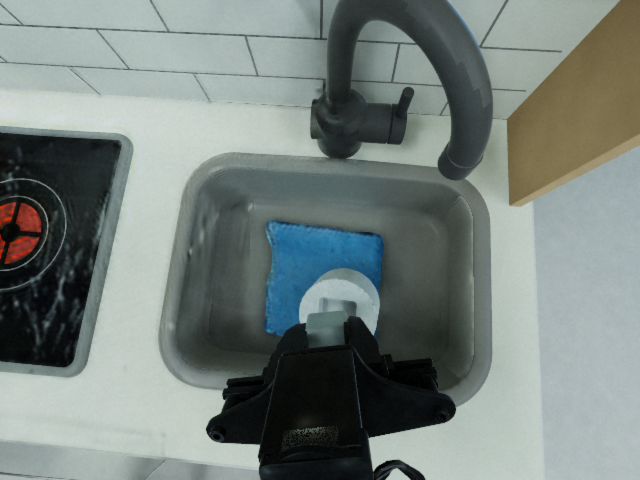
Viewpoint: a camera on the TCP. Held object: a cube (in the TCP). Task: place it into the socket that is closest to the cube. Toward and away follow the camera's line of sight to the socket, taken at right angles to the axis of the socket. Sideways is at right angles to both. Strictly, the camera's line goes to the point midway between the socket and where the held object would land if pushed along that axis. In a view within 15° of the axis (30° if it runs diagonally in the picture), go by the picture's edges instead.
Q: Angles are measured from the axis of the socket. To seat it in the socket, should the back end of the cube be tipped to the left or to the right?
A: left
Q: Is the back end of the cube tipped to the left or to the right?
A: right
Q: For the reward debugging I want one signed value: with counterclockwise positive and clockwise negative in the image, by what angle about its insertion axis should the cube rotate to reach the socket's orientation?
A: -10°
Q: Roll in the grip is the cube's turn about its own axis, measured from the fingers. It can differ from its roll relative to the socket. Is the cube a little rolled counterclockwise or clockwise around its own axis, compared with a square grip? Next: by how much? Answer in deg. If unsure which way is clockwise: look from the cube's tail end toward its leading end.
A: clockwise, 1°
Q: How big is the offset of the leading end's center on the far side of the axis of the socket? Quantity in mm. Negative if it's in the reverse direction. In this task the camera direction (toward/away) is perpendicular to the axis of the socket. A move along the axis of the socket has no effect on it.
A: -3.7
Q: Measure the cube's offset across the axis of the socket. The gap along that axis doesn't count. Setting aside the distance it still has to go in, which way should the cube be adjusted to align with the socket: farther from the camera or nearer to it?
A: Farther
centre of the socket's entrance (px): (336, 317)
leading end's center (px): (328, 329)
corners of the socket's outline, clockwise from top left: (319, 296), (357, 301), (354, 338), (317, 332)
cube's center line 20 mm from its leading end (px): (328, 344)
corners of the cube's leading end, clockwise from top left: (307, 312), (346, 309), (350, 345), (312, 348)
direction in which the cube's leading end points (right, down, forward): [0.04, -0.18, 0.98]
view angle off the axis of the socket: 23°
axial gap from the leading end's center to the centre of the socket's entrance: 30.3 mm
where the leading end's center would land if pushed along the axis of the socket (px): (337, 312)
